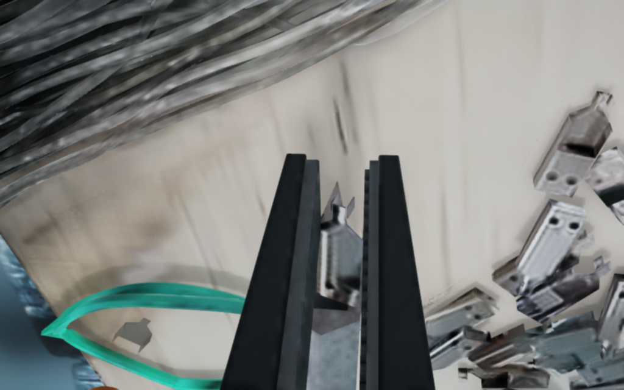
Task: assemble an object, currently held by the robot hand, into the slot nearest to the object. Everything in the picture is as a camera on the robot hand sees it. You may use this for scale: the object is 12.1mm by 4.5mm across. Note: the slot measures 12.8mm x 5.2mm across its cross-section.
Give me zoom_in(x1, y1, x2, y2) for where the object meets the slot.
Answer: zoom_in(250, 170, 410, 330)
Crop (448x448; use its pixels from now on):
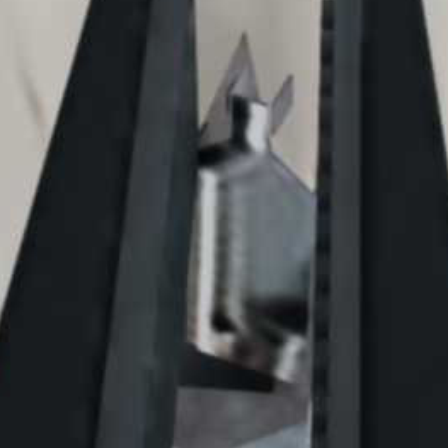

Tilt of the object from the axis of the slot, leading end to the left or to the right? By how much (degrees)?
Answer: 0°

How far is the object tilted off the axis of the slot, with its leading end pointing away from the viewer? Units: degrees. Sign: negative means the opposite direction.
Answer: 0

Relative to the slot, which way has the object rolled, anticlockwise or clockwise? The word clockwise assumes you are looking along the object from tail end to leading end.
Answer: Clockwise

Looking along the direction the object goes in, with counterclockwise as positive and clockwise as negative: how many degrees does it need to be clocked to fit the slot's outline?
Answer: 19°

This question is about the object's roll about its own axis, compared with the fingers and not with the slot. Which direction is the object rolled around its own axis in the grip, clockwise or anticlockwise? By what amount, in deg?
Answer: 21° clockwise

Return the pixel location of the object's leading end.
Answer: (254, 350)

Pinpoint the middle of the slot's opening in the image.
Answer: (209, 366)

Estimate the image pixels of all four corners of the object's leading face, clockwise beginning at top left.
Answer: (206, 313), (322, 353), (304, 388), (187, 346)

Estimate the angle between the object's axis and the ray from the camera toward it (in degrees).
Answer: 39

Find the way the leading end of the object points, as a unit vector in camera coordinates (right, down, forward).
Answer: [0.02, 0.73, 0.68]

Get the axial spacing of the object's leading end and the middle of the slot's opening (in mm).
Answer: 3

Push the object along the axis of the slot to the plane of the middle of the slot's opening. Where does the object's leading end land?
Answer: (254, 368)

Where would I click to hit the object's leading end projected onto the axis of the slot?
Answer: (209, 348)

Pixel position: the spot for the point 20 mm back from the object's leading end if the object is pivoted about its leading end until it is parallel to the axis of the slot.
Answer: (258, 207)

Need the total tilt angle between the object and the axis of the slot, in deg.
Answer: 0
